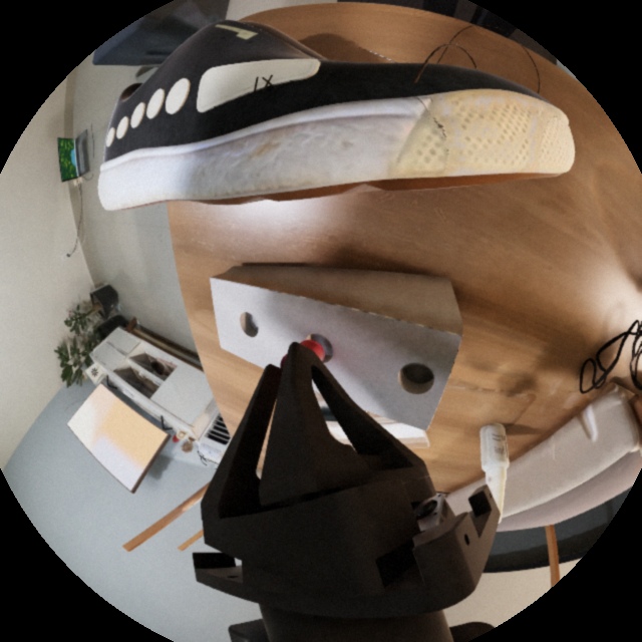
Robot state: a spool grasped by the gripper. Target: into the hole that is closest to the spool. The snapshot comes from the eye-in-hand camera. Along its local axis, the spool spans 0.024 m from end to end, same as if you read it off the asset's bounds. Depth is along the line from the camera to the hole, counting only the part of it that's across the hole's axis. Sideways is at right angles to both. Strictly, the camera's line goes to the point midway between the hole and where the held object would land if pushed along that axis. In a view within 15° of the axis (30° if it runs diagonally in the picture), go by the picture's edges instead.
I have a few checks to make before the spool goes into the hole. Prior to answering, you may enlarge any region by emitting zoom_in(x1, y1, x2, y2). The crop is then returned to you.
zoom_in(250, 290, 360, 400)
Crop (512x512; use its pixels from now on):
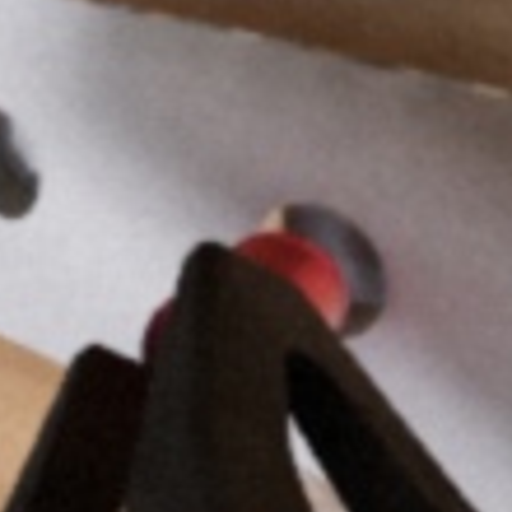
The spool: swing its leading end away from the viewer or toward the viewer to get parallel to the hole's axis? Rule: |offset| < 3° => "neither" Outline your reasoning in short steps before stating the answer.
If it were straight, the spool would be seen about 45° from end-on
It's seen about 27° from end-on
Its rear end leans 45 - 27 = 18° toward the viewer, so its leading end points away from the viewer
Answer: toward
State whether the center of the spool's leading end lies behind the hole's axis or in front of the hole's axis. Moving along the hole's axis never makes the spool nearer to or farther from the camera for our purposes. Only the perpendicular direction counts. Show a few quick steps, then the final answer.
Leading end at (281, 296), hole at (318, 272)
Gap along the axis ≈ 5.1 mm
Pushed straight in, it lands at (302, 278)
Its miss has a component of 16.3 px away from the viewer
Scale that way ≈ 5.64 px/mm
Offset = 16.3 / 5.64 = 2.9 mm
Answer: behind
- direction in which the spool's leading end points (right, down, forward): [0.27, -0.20, 0.94]
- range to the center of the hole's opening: 14.5 cm
